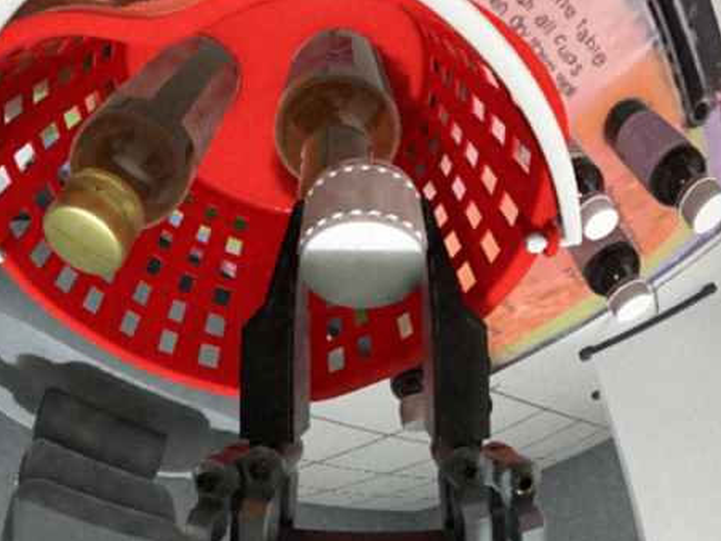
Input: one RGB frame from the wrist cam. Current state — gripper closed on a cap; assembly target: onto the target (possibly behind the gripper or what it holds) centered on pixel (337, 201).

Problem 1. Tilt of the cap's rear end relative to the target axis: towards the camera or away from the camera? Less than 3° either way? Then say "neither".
neither

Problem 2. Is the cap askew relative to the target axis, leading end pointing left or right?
right

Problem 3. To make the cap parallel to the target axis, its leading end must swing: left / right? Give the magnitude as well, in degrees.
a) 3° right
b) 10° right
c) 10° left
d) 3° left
d

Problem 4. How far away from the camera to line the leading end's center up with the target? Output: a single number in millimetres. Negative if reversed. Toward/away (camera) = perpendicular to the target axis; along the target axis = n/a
+3.3

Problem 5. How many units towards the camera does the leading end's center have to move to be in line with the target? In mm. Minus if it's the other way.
-3.3
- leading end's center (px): (363, 203)
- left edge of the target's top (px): (297, 203)
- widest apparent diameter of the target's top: 80 px
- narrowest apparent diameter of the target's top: 63 px
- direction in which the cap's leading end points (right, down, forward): [0.03, -0.64, 0.77]
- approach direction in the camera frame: [-0.03, -0.64, 0.76]
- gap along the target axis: 5.6 mm
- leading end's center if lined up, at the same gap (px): (337, 213)
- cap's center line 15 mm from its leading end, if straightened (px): (366, 240)
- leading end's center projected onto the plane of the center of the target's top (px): (362, 191)
